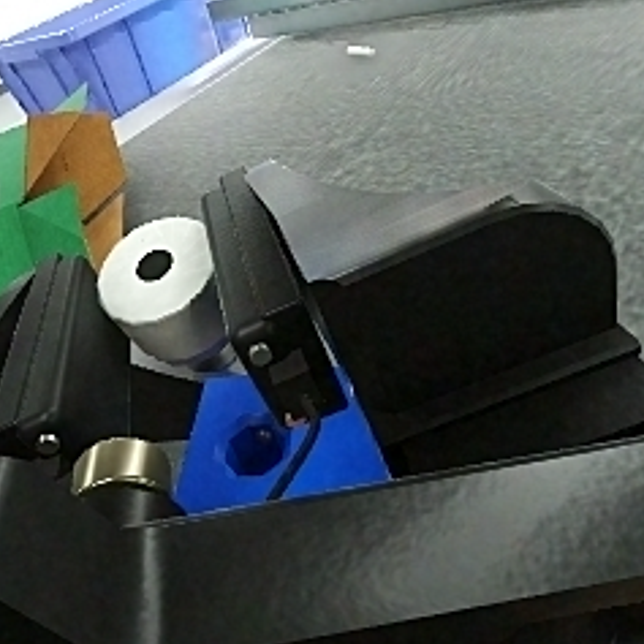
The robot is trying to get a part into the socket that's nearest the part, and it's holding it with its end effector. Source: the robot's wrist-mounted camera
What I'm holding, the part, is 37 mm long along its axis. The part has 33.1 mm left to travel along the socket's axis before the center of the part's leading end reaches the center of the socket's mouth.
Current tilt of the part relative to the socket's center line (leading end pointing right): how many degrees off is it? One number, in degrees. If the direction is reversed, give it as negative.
+7

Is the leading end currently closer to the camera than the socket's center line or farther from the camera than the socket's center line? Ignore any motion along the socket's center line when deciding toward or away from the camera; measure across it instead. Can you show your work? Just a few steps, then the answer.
Leading end at [217, 353], socket at [252, 444]
Gap along the axis ≈ 33.1 mm
Pushed straight in, it lands at [254, 436]
Its miss has a component of 6.1 px farther from the camera
Scale that way ≈ 2.79 px/mm
Offset = 6.1 / 2.79 = 2.2 mm
So: farther

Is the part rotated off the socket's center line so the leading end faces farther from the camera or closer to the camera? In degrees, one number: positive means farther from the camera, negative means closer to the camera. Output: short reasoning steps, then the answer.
If it were straight, the part would be seen about 50° from end-on
It's seen about 35° from end-on
Its back end leans 50 - 35 = 15° closer to the camera, so its leading end points farther from the camera
So: +15

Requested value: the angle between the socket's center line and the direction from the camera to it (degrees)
41°

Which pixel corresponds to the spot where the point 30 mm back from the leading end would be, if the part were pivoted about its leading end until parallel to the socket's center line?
[174, 255]

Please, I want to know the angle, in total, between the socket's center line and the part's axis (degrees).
17°
